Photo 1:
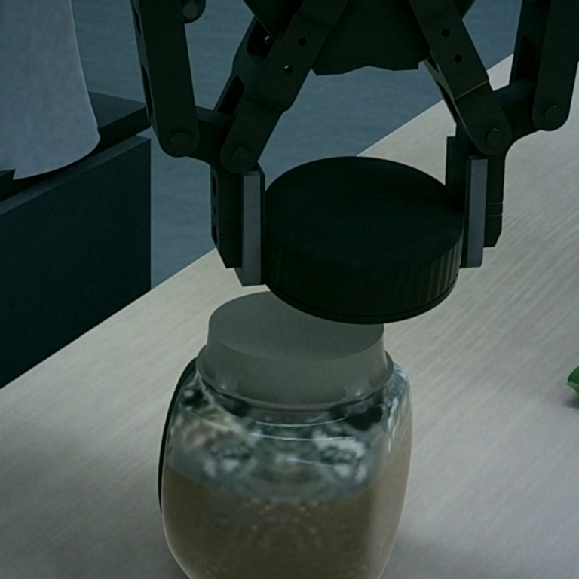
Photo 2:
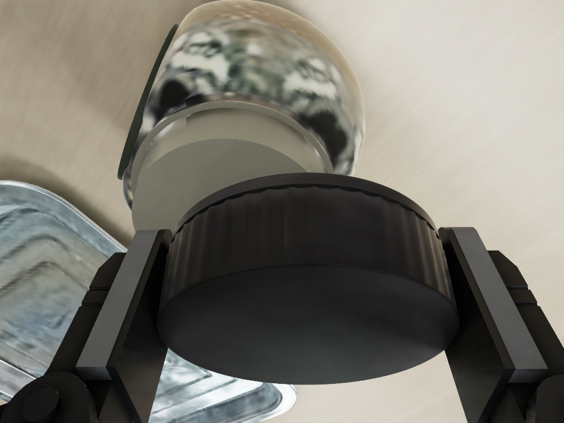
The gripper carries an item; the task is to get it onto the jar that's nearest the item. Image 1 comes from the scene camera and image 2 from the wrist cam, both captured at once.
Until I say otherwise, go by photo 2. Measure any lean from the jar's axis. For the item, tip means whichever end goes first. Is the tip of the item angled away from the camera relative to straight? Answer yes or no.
no
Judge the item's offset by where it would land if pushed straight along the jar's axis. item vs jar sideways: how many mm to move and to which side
19 mm, left
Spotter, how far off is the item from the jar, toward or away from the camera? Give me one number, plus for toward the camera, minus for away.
+5 mm
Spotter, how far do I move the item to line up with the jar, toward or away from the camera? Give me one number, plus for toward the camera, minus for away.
-5 mm
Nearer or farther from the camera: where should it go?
farther
